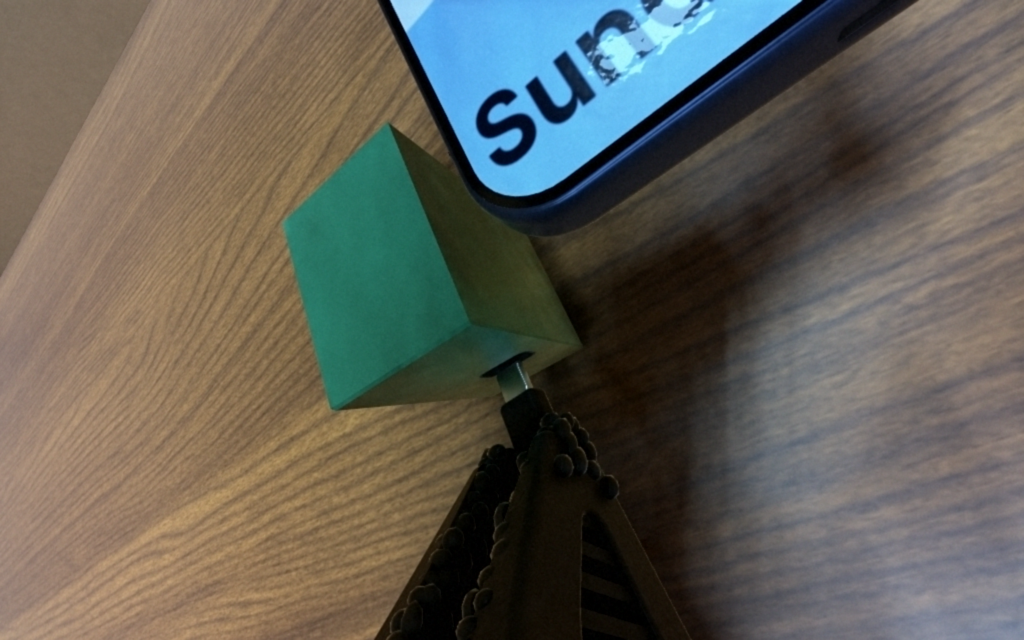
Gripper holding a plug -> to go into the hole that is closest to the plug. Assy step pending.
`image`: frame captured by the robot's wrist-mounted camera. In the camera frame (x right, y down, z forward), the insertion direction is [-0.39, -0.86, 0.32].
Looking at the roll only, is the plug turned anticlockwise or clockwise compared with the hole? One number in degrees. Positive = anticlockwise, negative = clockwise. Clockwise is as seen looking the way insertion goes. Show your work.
Across its leading end, its midline runs from (496, 375) to (519, 359)
Matched to the hole, that would run from (494, 375) to (521, 359)
So it's rolled about 11° anticlockwise
Final answer: 11

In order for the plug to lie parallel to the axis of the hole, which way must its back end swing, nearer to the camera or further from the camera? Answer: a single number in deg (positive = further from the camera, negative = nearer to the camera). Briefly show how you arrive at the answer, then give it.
Leading end at (508, 367)
10 mm back along its center line: (523, 406)
If it were straight, that would be at (524, 406)
The difference has a component of 0.5 px nearer to the camera
At about 0.54 px/mm, that's 0.5 / 0.54 = 0.9 mm
Its back end leans asin(0.9 / 10) = 5° that way, so its leading end points further from the camera
Final answer: 5

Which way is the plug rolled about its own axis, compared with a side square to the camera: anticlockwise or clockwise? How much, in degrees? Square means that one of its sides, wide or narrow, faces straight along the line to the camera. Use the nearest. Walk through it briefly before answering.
Across its leading end, its midline runs from (496, 375) to (519, 359)
Square to the camera, that would run from (492, 374) to (523, 360)
So it's rolled about 36° anticlockwise
Final answer: Anticlockwise, 36 degrees

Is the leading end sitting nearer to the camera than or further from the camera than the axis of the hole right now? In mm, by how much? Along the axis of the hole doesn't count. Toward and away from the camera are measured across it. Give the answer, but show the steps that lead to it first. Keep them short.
Leading end at (508, 367), hole at (507, 364)
Gap along the axis ≈ 0.6 mm
Pushed straight in, it lands at (507, 365)
Its miss has a component of 0.3 px further from the camera
Scale that way ≈ 0.96 px/mm
Offset = 0.3 / 0.96 = 0.3 mm
Final answer: Further, 0.3 mm
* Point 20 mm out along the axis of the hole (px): (542, 445)
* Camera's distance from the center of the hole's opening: 9.5 cm
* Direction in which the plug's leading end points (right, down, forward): [-0.37, -0.83, 0.42]
